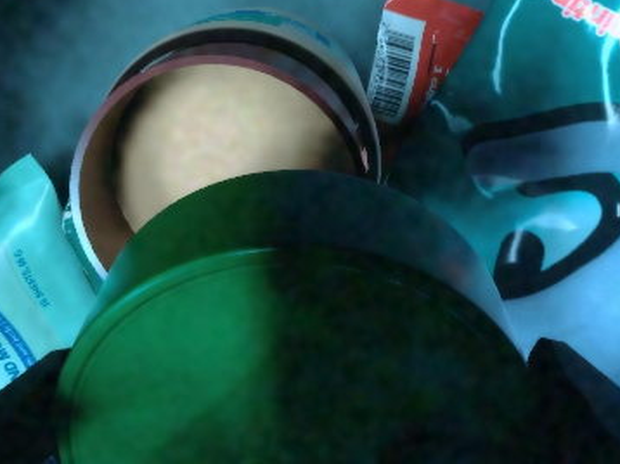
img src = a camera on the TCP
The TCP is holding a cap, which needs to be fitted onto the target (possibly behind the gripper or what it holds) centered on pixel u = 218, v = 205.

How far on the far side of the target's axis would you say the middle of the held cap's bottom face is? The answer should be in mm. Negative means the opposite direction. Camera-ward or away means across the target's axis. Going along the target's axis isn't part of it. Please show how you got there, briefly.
Leading end at [298, 355], target at [218, 205]
Gap along the axis ≈ 24.0 mm
Pushed straight on, it lands at [303, 283]
Its miss has a component of 56.7 px to the far side
Scale that way ≈ 4.62 px/mm
Offset = 56.7 / 4.62 = 12.3 mm
Answer: 12.3

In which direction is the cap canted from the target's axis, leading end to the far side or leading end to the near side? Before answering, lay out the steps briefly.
Leading end at [298, 355]
20 mm back along its center line: [294, 457]
If it were straight, that would be at [291, 445]
The difference has a component of 12.2 px to the far side
At about 6.22 px/mm, that's 12.2 / 6.22 = 2.0 mm
Its rear end leans asin(2.0 / 20) = 6° that way, so its leading end points to the near side
Answer: Near side

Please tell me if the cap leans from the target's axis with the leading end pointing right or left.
Left
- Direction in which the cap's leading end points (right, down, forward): [0.04, -0.36, 0.93]
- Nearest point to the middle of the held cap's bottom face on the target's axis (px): [193, 261]
